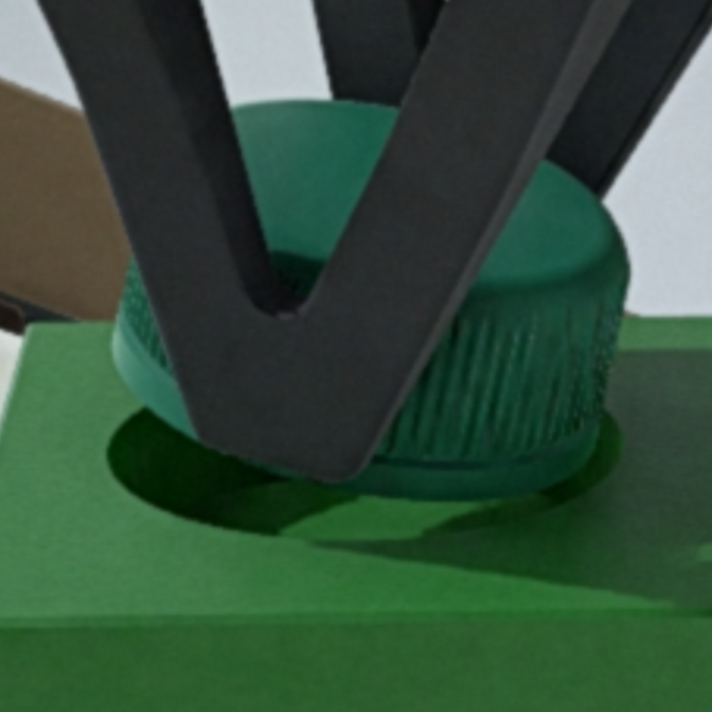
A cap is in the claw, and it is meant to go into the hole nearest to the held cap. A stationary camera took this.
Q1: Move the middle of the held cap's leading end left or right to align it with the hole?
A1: Right
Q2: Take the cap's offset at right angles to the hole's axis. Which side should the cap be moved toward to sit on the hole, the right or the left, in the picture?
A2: right
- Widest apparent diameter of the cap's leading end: 493 px
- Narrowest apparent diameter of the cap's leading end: 201 px
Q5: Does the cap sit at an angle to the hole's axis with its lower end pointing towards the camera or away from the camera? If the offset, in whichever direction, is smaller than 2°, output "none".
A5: Away
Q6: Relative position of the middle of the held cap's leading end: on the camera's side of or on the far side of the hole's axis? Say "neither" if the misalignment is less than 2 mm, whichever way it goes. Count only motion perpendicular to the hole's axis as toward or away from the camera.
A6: neither
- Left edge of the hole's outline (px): [106, 451]
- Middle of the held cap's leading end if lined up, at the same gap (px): [364, 387]
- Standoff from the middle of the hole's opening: 5.4 mm
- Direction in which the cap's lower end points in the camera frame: [-0.23, 0.86, 0.45]
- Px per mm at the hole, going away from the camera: 4.0
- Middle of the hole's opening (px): [366, 444]
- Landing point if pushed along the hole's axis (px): [358, 443]
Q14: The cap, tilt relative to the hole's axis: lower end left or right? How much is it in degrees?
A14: Left, 13°
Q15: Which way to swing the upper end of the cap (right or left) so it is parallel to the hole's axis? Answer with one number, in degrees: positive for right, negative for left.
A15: -13
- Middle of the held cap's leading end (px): [356, 386]
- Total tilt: 13°
